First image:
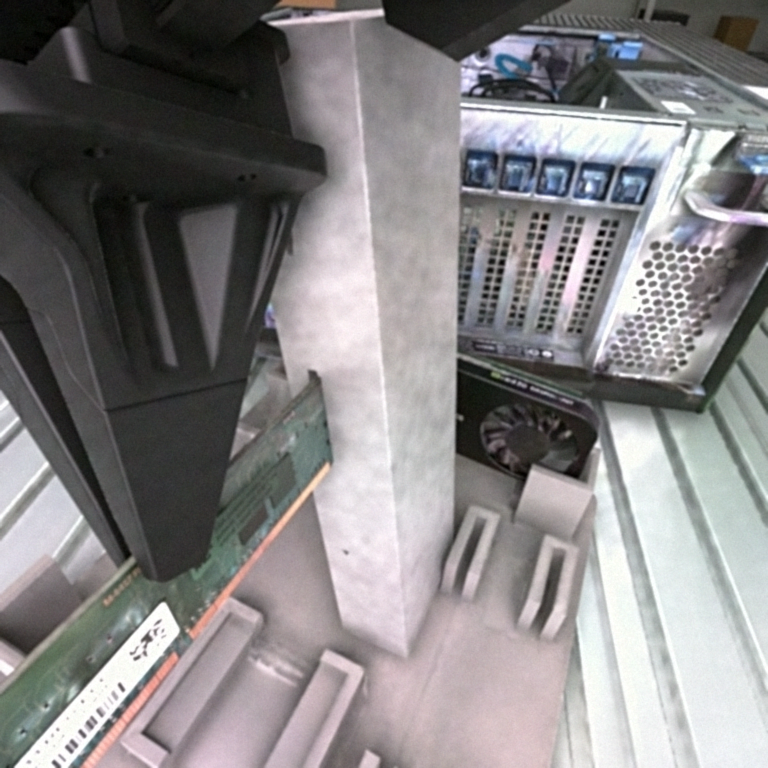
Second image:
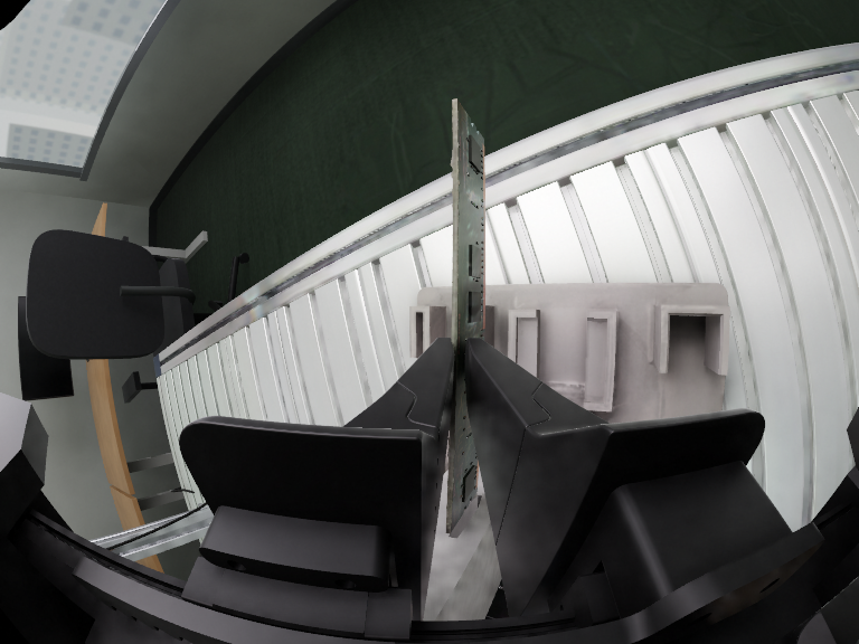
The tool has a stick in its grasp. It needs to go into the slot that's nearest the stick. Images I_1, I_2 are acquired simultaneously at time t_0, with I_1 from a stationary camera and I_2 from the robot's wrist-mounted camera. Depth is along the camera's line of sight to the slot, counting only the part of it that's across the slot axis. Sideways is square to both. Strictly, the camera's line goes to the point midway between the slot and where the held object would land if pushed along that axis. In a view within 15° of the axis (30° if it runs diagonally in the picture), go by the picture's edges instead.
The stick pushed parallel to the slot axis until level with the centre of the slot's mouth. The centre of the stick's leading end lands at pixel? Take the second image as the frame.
x=463, y=512

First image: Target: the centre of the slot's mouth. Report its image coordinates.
x=320, y=415

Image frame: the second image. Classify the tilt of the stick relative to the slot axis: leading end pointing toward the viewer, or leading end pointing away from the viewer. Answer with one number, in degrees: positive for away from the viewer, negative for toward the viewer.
+2

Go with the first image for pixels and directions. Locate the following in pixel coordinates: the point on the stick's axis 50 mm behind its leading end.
x=200, y=562

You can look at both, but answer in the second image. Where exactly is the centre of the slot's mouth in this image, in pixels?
x=467, y=514

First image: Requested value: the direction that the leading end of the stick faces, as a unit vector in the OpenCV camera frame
[0.45, -0.54, 0.71]

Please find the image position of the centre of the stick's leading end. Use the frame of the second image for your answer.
x=463, y=510

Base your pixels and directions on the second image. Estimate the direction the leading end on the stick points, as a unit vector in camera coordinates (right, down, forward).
[-0.01, 1.00, 0.05]

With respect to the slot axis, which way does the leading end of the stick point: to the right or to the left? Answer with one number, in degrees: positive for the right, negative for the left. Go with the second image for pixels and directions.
-1

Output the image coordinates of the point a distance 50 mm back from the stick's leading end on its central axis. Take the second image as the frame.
x=469, y=373

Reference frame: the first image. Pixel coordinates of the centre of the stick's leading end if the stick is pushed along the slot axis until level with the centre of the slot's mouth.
x=327, y=420

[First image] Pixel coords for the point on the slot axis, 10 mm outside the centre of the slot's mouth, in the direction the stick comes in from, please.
x=301, y=438

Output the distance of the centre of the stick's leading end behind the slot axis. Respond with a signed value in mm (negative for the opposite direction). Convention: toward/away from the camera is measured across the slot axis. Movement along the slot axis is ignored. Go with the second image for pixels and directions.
+1.6

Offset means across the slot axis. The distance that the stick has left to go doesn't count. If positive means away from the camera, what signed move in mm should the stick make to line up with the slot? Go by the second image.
-1.6 mm

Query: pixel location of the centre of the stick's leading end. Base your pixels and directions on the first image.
x=326, y=421

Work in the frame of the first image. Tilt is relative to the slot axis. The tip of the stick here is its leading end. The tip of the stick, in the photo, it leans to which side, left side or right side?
right

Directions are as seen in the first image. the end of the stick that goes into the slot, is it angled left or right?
right
